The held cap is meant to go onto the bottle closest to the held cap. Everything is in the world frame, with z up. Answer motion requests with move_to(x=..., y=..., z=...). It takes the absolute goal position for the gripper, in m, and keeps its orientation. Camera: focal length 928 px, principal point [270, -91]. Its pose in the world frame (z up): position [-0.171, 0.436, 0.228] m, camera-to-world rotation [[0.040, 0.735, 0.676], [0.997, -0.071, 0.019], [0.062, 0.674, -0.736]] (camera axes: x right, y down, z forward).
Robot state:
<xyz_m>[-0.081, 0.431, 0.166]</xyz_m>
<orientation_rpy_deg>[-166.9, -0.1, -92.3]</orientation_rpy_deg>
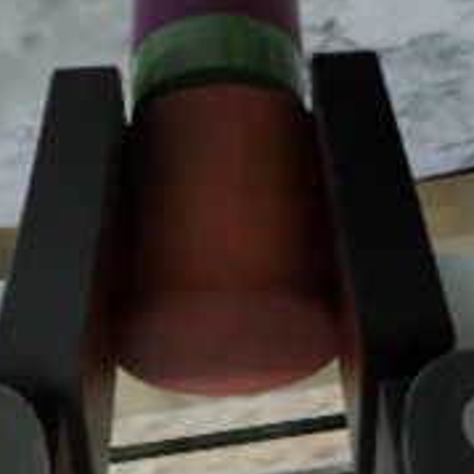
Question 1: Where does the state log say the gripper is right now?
[-0.081, 0.431, 0.166]
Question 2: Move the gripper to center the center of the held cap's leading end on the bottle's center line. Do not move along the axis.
move_to(x=-0.081, y=0.431, z=0.166)
